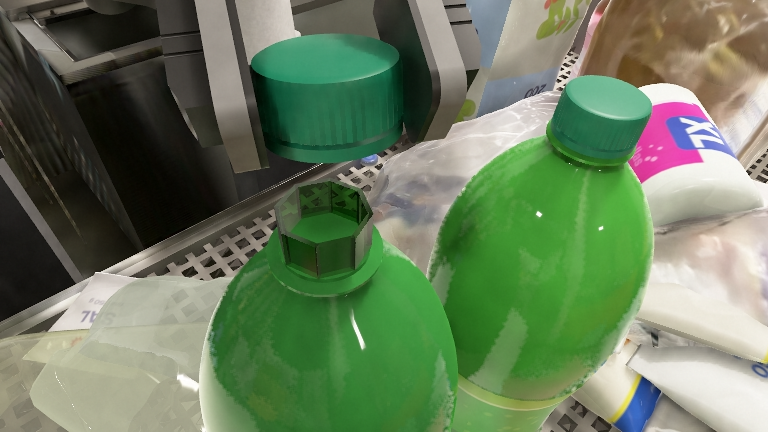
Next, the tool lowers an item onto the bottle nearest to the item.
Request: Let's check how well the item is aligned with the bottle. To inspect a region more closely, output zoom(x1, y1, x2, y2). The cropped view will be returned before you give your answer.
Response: zoom(110, 30, 470, 390)
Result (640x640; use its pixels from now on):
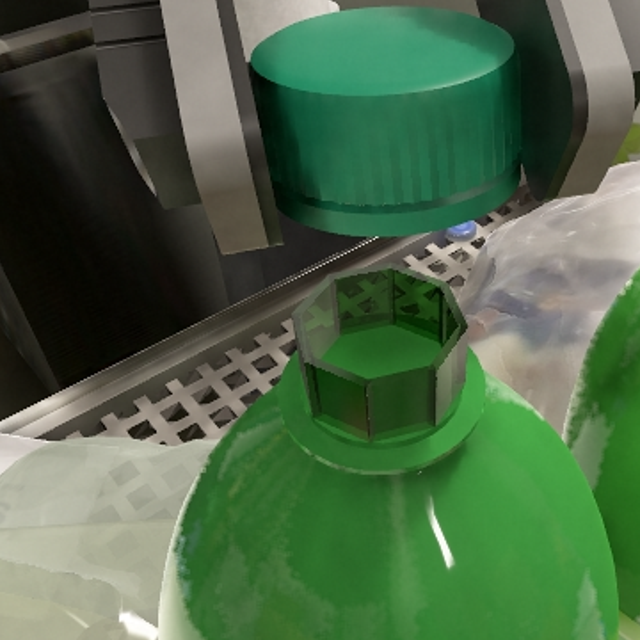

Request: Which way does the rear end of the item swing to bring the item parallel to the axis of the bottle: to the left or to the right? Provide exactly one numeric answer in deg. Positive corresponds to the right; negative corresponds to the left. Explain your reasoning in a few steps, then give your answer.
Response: Lower end at (395, 173)
10 mm back along its center line: (388, 95)
If it were straight, that would be at (393, 102)
The difference has a component of 4.4 px to the left
At about 8.62 px/mm, that's 4.4 / 8.62 = 0.5 mm
Its rear end leans asin(0.5 / 10) = 3° that way, so its lower end points to the right
Answer: 3

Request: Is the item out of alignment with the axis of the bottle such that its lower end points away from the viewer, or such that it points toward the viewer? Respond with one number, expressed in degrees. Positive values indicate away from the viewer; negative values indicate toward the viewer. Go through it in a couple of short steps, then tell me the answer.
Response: If it were straight, the item would be seen about 55° from end-on
It's seen about 64° from end-on
Its rear end leans 64 - 55 = 9° away from the viewer, so its lower end points toward the viewer
Answer: -9

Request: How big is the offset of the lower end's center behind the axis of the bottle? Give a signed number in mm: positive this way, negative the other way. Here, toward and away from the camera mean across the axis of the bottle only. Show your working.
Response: Lower end at (395, 173), bottle at (380, 320)
Gap along the axis ≈ 26.6 mm
Pushed straight on, it lands at (400, 324)
Its miss has a component of 4.8 px toward the viewer
Scale that way ≈ 4.81 px/mm
Offset = 4.8 / 4.81 = 1.0 mm
Answer: -1.0

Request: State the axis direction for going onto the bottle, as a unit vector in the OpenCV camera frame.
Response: [-0.05, 0.70, 0.71]

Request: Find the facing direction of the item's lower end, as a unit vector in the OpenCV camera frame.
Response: [0.02, 0.80, 0.60]

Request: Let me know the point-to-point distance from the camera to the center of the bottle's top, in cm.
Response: 12.5 cm

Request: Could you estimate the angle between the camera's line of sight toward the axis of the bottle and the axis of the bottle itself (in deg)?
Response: 45°

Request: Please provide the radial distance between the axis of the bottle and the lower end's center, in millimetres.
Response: 3.0 mm
